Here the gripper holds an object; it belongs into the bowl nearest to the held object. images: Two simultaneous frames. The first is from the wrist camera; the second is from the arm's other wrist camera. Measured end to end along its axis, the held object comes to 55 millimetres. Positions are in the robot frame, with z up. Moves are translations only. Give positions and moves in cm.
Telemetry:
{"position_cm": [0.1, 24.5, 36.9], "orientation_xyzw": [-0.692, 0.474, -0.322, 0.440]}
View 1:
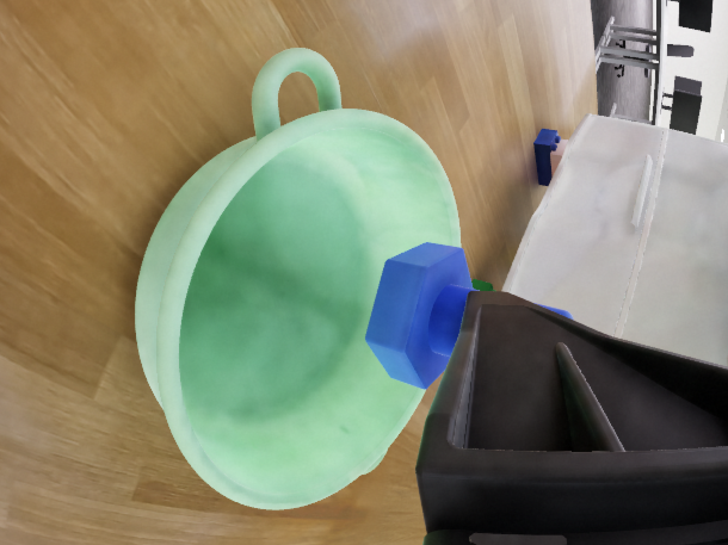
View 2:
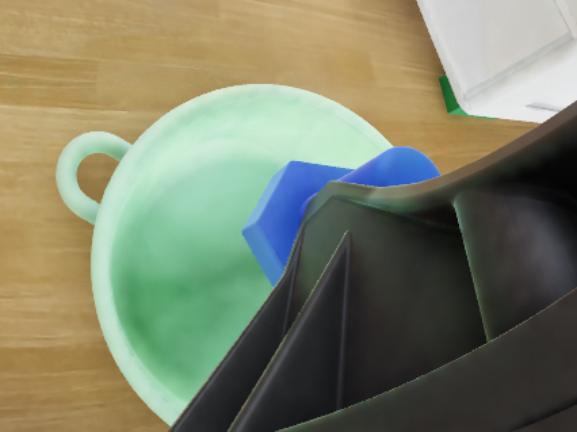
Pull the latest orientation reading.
[-0.692, 0.474, -0.322, 0.440]
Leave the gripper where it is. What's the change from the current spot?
[0.0, 0.0, 0.0]
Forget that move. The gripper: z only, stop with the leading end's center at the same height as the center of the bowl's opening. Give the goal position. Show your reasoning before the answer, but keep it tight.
Now at [0.1, 24.5, 36.9]
Move by [0.0, 0.0, -1.8]
x: 0.1 + 0.0 = 0.1
y: 24.5 + 0.0 = 24.5
z: 36.9 - 1.8 = 35.1
Answer: [0.1, 24.5, 35.1]
